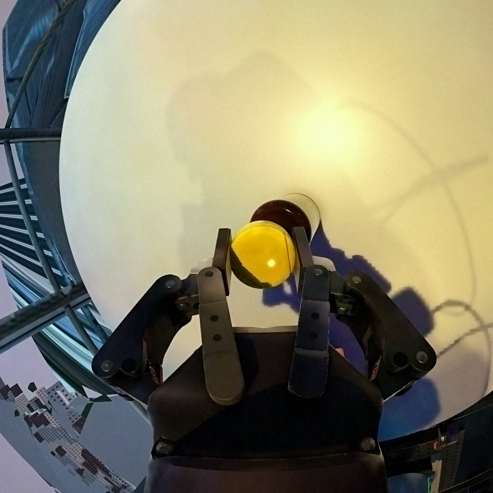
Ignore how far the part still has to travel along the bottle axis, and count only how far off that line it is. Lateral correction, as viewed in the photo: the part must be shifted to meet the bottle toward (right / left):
Right

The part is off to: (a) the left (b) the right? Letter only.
a

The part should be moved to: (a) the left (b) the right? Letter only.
b

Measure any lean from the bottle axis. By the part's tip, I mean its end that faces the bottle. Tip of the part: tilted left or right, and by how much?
Left by 17°

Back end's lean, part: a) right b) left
a

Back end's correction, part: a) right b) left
b

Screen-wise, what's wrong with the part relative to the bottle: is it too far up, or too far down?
It's too far down on the screen.

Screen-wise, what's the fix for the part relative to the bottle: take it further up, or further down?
Take it further up on the screen.
